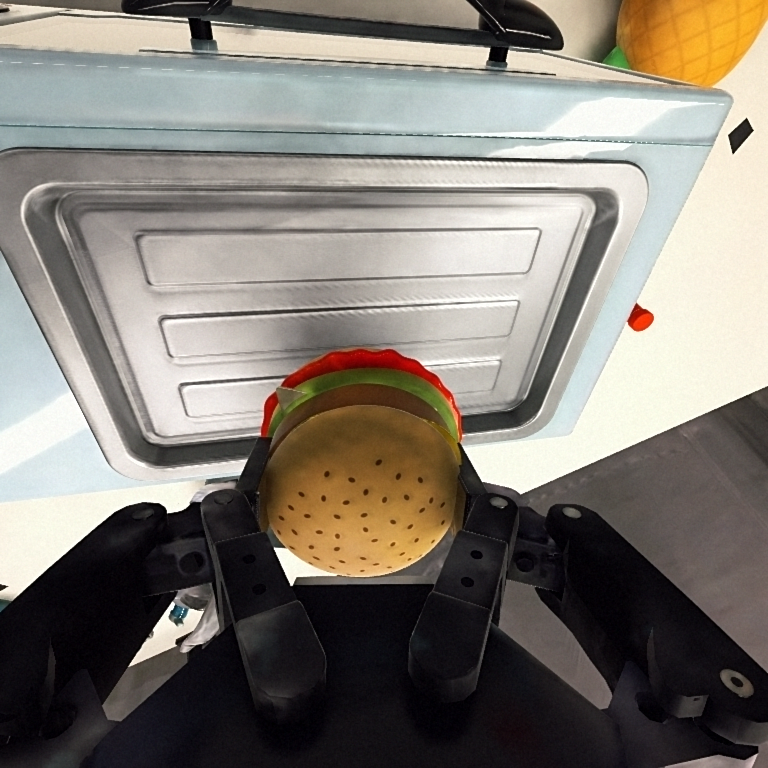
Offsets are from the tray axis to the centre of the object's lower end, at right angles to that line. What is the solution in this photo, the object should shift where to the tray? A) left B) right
B

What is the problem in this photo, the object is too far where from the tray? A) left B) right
A

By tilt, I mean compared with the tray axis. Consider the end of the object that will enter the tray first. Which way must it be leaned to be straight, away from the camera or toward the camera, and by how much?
Toward the camera, 12°

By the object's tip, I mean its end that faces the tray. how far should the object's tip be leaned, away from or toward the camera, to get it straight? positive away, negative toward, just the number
-12°

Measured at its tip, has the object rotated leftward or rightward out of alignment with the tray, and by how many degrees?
Rightward, 7°

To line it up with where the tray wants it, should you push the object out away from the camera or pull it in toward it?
Pull in

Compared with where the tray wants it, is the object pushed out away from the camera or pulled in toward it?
Pushed out
